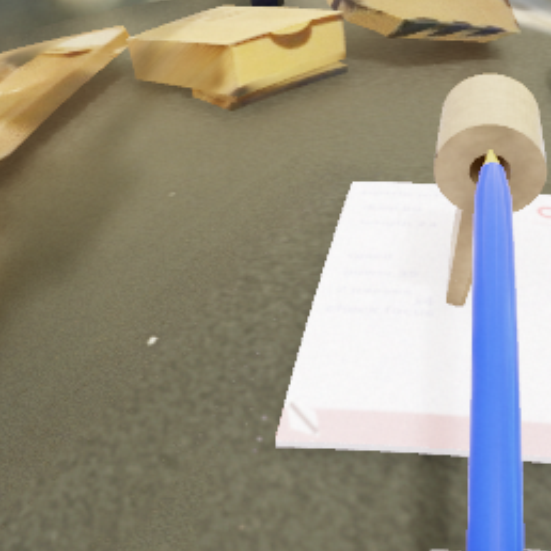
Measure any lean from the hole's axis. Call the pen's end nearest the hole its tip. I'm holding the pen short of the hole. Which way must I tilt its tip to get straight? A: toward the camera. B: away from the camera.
B
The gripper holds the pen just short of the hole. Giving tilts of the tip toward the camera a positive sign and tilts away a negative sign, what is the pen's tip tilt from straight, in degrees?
+6°
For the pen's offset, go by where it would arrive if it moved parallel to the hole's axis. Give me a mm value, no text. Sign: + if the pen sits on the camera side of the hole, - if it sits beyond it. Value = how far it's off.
6.7
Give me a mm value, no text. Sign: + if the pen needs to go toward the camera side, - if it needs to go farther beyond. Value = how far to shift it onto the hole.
-6.7
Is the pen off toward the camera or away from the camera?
toward the camera
